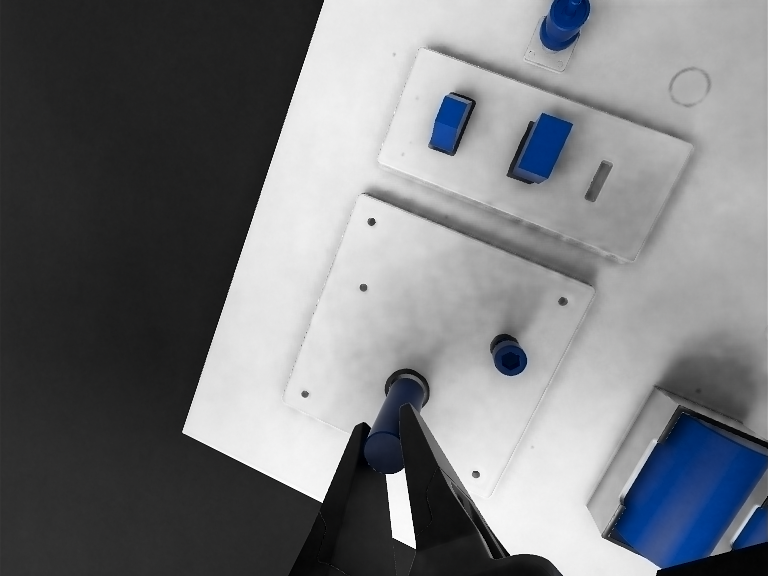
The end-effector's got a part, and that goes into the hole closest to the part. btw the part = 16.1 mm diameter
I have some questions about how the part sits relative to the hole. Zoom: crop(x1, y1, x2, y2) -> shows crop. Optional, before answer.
crop(340, 360, 460, 480)
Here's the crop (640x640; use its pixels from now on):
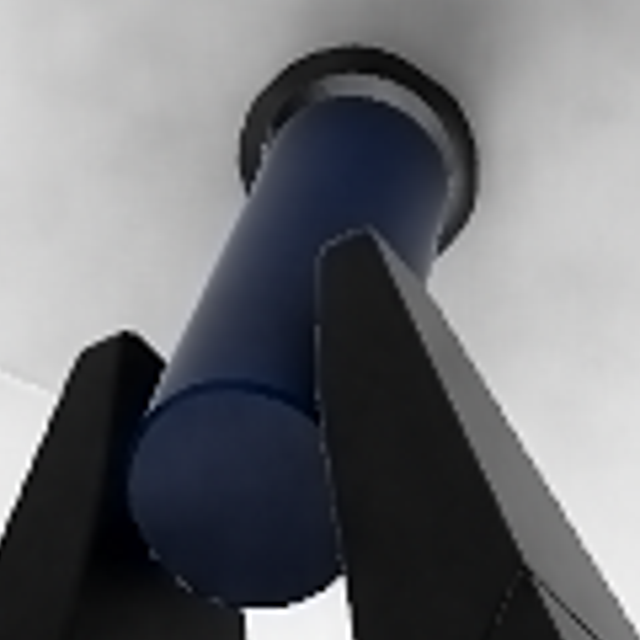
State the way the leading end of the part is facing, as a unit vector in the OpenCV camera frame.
[0.21, -0.16, 0.97]
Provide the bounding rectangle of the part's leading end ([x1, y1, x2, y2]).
[267, 93, 449, 267]
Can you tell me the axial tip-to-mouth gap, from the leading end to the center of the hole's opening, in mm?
2.5 mm
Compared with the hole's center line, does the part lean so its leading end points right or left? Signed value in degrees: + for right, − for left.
2
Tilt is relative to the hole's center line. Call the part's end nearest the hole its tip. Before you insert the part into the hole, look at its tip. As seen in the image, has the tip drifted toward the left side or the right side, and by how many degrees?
The right side, 2 degrees
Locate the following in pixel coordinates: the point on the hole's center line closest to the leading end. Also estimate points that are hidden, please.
[354, 177]
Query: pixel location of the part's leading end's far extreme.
[335, 263]
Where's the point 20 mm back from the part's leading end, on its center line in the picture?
[318, 288]
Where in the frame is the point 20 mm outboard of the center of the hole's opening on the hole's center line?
[331, 264]
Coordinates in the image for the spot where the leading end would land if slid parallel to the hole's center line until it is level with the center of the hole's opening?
[360, 169]
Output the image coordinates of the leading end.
[357, 181]
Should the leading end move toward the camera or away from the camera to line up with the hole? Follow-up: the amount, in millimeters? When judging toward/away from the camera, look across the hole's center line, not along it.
toward, 0.2 mm
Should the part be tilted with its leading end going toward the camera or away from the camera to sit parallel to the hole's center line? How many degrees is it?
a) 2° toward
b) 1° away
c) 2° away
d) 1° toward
c
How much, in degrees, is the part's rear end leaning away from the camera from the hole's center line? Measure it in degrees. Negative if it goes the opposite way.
2
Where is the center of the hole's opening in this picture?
[357, 166]
